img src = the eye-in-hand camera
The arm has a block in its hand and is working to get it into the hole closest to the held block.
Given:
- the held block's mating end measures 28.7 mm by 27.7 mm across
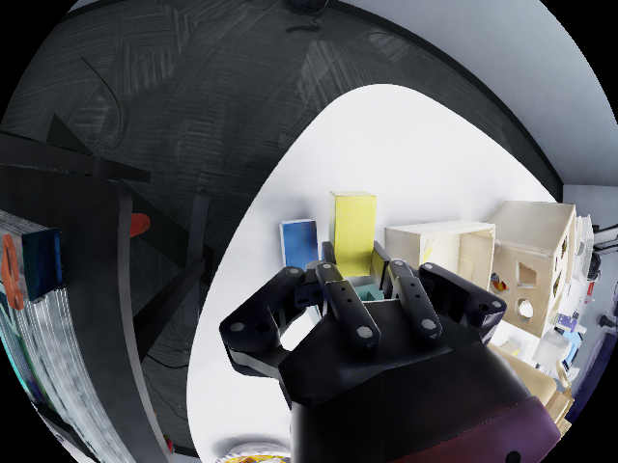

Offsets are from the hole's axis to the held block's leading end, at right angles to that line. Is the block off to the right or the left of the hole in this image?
The left
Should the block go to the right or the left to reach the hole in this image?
The right
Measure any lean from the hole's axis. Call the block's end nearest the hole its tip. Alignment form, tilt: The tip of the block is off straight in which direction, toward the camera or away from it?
The tip is off straight by 3.6° toward the camera.
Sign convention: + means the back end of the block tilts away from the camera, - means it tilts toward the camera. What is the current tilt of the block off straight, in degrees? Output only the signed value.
+3.6
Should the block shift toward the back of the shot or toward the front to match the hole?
Toward the back
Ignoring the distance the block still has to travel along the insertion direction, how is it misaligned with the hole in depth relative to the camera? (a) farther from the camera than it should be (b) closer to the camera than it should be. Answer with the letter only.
b
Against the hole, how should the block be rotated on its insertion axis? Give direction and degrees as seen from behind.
Anticlockwise 10.4°
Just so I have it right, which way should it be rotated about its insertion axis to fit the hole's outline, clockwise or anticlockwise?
Anticlockwise
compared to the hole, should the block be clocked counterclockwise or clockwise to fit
counterclockwise
